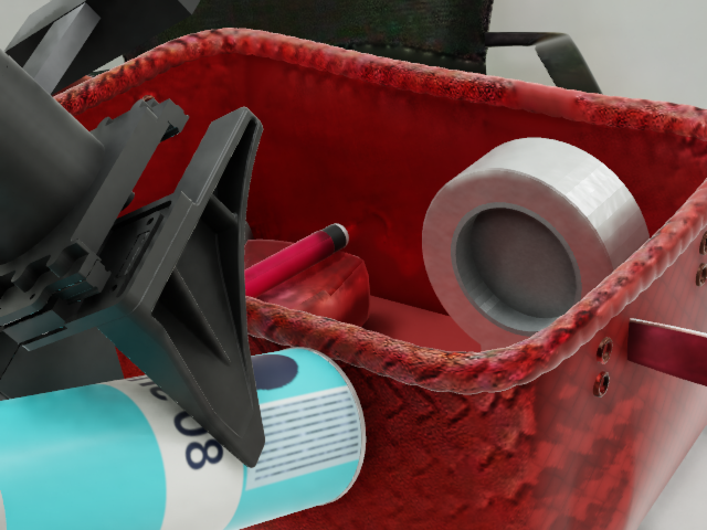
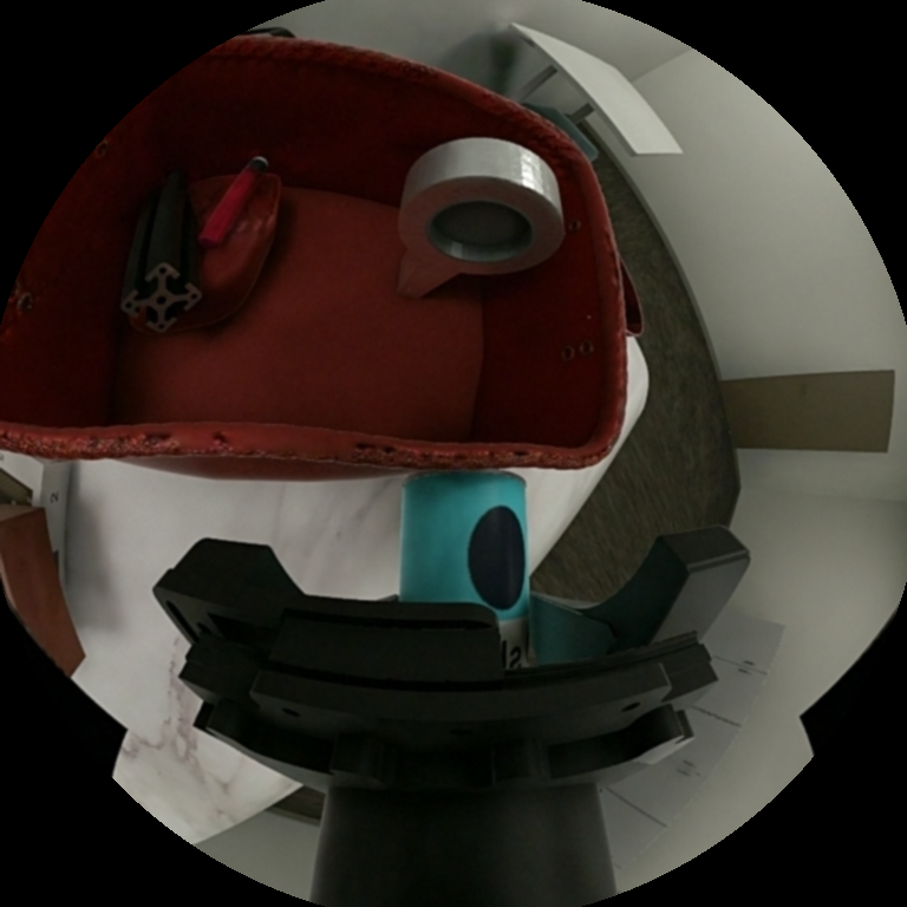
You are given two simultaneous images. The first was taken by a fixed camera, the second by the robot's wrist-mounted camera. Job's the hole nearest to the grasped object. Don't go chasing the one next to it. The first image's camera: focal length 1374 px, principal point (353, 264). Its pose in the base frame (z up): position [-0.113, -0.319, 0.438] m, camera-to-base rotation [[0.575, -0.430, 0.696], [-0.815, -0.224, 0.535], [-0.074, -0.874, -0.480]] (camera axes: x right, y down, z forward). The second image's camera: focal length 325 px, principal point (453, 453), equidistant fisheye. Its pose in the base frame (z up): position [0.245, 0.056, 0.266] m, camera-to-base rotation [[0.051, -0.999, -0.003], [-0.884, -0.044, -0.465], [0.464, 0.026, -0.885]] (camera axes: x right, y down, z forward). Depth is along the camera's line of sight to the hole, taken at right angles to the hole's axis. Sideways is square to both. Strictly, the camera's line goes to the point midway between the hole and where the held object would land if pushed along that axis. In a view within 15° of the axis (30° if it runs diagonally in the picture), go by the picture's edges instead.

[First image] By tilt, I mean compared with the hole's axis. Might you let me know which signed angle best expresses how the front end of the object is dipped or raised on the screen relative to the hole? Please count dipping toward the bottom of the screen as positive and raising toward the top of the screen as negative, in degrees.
+19°
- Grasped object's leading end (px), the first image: (306, 425)
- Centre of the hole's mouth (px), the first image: (514, 270)
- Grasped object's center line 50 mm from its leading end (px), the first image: (212, 448)
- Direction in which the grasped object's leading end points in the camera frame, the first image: [0.67, -0.08, 0.74]
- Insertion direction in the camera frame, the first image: [0.58, -0.43, 0.70]
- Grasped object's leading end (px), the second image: (464, 485)
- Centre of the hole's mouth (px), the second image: (480, 234)
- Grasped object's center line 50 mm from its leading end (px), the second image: (464, 585)
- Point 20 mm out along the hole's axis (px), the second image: (480, 259)
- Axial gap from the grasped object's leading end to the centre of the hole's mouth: 154.8 mm
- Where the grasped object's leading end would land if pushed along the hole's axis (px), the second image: (475, 227)
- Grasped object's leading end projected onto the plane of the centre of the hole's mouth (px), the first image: (501, 259)
